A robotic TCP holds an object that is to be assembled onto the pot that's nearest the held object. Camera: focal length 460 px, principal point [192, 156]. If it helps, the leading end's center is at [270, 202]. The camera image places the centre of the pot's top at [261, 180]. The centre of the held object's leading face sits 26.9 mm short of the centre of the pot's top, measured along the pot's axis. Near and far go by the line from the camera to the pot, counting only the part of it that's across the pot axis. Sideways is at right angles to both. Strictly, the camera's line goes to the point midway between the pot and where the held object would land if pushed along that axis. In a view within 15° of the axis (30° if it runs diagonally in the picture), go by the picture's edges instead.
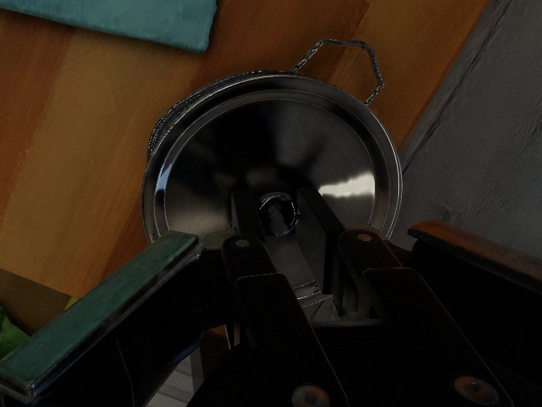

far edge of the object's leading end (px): [313, 284]
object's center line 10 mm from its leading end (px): [275, 214]
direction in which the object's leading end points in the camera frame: [-0.03, -0.34, 0.94]
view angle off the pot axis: 21°
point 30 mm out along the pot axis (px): [274, 205]
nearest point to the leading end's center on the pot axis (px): [273, 202]
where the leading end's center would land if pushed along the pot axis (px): [258, 179]
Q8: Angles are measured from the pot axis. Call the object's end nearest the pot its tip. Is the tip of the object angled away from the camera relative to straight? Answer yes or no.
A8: no
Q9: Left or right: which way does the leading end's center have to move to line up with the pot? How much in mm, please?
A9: right, 0.9 mm
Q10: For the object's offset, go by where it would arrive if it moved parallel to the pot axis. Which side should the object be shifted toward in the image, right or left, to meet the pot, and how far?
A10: Right, 0.9 mm
